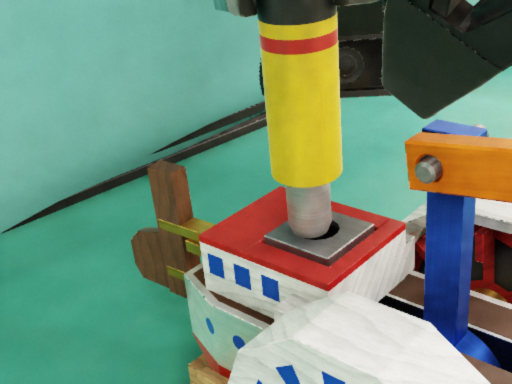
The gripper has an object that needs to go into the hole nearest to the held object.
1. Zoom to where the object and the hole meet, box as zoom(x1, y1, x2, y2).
zoom(190, 90, 420, 320)
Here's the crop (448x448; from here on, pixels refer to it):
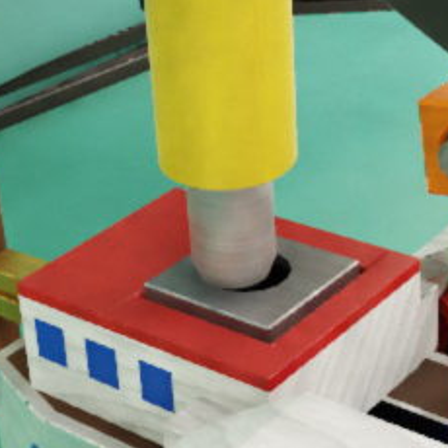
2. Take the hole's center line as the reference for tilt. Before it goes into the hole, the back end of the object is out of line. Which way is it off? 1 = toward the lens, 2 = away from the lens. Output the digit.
1
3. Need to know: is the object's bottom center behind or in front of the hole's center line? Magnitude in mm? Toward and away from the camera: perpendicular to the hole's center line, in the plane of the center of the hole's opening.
In front, 2.2 mm
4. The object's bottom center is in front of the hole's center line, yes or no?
Yes
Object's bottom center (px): (234, 270)
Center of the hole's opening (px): (247, 269)
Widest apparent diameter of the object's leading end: 77 px
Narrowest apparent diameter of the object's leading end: 40 px
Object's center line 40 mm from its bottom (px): (220, 47)
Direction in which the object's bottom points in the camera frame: [0.09, 0.87, 0.48]
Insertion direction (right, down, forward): [0.09, 0.89, 0.44]
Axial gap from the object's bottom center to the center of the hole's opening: 1.3 mm
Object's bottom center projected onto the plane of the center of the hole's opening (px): (235, 277)
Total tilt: 3°
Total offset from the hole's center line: 3.0 mm
